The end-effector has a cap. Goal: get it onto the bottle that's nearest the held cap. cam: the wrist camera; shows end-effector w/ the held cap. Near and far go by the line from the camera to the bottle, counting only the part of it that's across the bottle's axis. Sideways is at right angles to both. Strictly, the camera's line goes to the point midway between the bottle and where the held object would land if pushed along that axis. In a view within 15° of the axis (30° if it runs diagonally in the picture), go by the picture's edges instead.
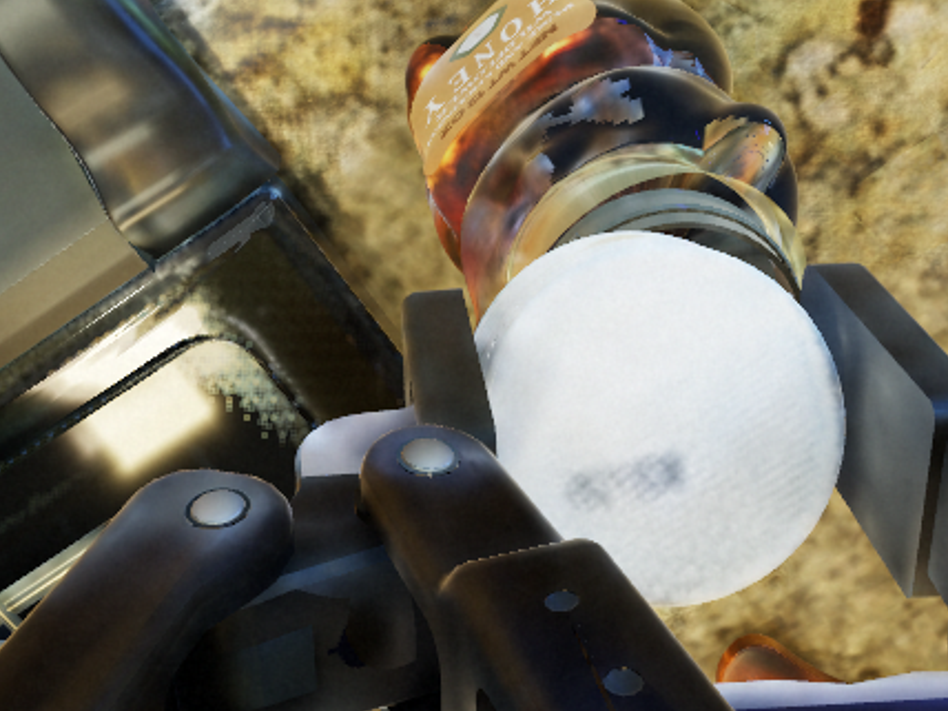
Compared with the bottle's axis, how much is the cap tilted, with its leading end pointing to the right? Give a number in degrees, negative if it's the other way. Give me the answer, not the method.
-8
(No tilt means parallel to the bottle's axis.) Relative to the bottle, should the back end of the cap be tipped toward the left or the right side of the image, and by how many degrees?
Toward the left side, 8 degrees
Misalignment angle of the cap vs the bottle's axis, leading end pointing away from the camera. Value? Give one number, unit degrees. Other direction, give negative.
+17
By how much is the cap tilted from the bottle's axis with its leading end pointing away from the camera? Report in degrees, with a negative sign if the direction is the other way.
+17
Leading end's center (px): [629, 399]
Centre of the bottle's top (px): [677, 343]
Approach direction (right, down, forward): [0.00, -0.34, 0.94]
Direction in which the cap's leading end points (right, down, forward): [0.00, -0.02, 1.00]
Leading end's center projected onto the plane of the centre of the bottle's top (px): [615, 363]
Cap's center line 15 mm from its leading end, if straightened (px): [654, 462]
